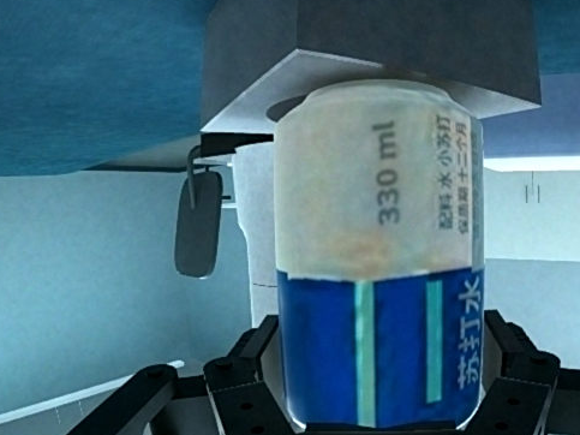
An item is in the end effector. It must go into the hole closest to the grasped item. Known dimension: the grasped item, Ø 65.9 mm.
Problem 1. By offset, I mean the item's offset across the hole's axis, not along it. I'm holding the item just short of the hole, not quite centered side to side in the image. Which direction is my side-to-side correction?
Leftward.
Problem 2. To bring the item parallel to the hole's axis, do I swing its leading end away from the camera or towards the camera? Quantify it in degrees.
0°
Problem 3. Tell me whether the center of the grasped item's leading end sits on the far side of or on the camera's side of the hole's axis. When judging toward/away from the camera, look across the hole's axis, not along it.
camera's side
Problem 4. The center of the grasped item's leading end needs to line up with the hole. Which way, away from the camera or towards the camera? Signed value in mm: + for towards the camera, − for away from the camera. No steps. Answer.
-22.9
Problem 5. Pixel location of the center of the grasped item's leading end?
(377,100)
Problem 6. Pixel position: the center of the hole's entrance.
(356,113)
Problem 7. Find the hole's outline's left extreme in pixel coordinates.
(267,118)
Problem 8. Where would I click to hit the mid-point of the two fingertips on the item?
(382,339)
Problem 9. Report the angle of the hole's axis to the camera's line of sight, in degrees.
77
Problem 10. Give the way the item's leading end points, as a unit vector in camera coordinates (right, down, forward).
[-0.02, -0.99, -0.10]
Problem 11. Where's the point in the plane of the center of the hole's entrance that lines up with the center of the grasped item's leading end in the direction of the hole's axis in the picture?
(377,98)
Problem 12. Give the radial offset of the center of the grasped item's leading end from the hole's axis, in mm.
24.0
